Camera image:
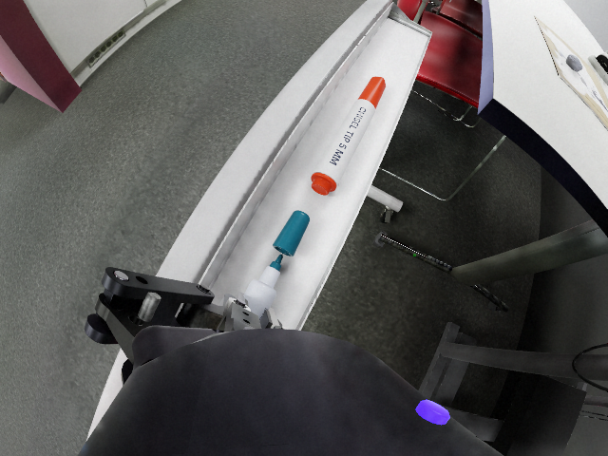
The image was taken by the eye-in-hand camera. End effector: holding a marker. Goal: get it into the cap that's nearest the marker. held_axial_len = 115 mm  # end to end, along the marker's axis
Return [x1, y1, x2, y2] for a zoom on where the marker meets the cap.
[220, 220, 320, 320]
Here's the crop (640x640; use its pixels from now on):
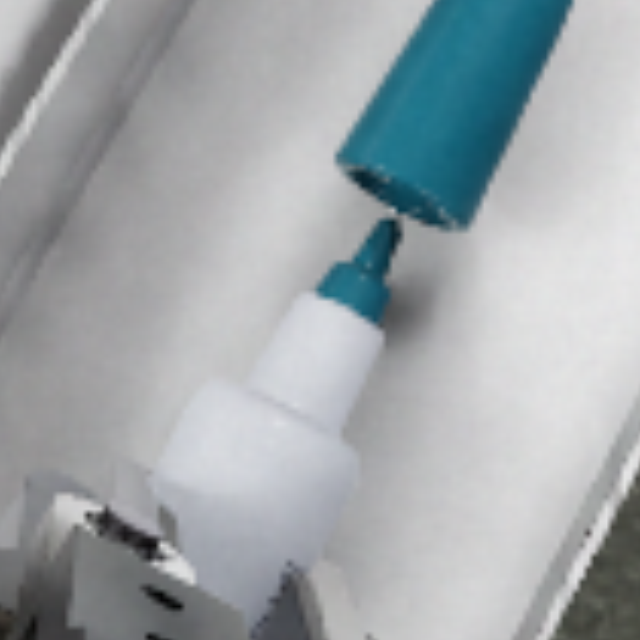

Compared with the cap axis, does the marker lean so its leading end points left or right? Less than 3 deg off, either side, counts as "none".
none

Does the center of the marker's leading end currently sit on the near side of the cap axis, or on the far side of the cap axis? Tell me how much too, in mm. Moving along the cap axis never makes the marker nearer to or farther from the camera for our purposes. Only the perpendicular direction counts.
Unclear from this view: probably between 7.0 mm to the near side and 9.0 mm to the far side. A closer look or another angle would help.

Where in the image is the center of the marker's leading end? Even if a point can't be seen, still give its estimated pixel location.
[398, 212]

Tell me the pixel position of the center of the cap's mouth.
[398, 198]

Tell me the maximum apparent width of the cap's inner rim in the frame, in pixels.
111 px

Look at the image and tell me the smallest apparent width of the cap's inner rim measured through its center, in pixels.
19 px

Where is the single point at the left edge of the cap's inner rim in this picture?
[349, 172]

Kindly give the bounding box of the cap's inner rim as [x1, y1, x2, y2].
[349, 170, 447, 226]

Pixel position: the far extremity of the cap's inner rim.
[394, 207]

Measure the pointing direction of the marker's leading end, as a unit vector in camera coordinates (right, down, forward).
[0.45, -0.84, 0.32]

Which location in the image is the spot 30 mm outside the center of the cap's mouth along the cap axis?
[260, 453]

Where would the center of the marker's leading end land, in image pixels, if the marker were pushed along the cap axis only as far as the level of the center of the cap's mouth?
[404, 202]
